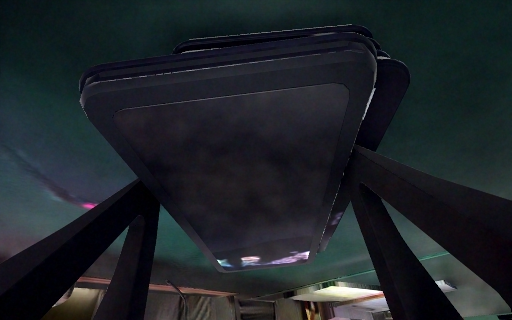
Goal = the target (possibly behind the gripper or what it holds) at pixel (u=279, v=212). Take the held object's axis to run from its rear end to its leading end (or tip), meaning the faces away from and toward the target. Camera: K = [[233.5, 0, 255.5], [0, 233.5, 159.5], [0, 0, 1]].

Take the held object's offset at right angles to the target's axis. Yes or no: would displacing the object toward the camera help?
No
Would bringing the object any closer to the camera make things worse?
Yes
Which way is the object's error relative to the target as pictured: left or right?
Left
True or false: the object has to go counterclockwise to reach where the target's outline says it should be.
False.
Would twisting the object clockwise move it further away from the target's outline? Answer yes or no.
No
